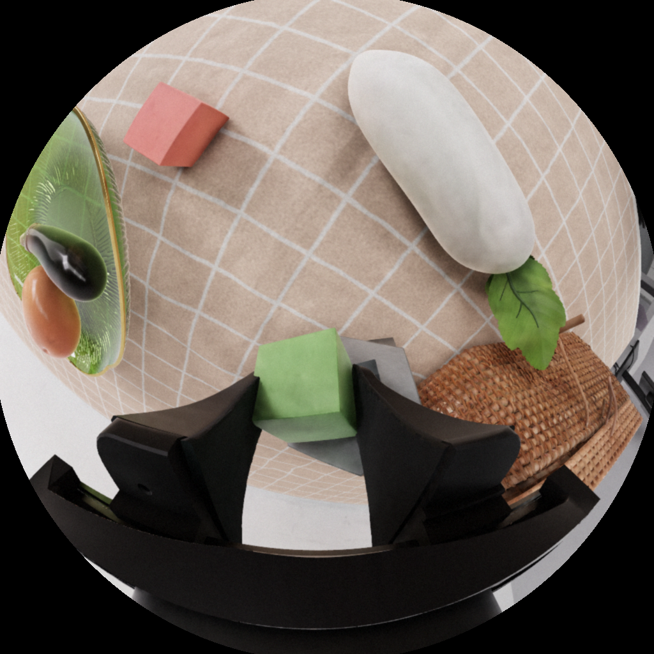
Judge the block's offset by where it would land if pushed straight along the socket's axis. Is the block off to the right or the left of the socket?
It's off to the left.
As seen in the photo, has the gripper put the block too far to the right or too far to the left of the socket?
It has put it too far to the left.
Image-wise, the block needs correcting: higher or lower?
Higher
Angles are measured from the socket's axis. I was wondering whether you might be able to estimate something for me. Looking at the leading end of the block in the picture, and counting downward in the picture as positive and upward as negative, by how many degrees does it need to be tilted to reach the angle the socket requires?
-4.4°
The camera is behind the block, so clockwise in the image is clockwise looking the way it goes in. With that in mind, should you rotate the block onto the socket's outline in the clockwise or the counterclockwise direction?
Rotate it in the counterclockwise direction.
